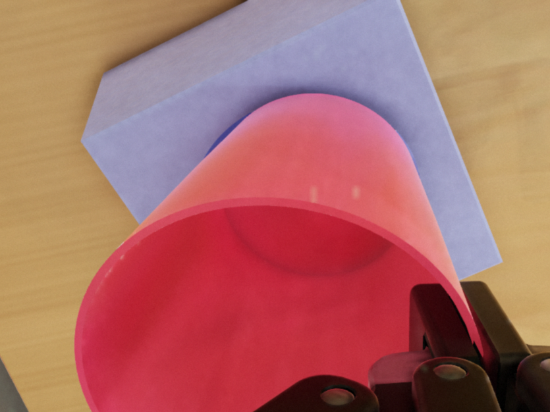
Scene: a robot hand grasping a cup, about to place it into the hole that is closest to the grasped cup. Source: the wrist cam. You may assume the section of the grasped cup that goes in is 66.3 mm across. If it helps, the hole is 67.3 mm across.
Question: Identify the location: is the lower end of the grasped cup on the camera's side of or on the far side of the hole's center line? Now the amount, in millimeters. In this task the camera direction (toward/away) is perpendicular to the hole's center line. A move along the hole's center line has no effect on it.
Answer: camera's side, 8 mm
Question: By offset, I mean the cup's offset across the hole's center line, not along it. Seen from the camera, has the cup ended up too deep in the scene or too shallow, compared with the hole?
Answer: Too shallow
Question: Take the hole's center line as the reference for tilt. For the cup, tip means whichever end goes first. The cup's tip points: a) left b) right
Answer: b
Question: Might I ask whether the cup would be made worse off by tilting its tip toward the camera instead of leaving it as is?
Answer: No
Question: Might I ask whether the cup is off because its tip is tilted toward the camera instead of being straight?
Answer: No
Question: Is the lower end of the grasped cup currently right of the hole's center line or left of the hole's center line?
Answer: right
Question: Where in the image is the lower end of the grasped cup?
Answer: (316, 189)
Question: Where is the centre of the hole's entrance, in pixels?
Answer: (308, 205)
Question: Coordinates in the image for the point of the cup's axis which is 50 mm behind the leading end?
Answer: (296, 284)
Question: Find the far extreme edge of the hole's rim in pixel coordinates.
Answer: (327, 295)
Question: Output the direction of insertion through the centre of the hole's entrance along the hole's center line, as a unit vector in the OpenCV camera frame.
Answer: [-0.10, -0.54, 0.83]
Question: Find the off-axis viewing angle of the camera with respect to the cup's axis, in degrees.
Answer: 26.1 deg
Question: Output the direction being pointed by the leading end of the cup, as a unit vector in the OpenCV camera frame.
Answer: [0.09, -0.50, 0.86]
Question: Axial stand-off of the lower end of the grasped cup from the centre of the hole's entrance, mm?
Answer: 6 mm
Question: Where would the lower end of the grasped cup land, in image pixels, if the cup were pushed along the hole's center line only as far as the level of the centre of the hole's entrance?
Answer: (313, 179)
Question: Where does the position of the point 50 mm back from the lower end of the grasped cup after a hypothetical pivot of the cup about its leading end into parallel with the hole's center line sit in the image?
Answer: (339, 293)
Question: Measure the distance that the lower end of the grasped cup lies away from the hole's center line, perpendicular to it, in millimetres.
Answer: 9 mm
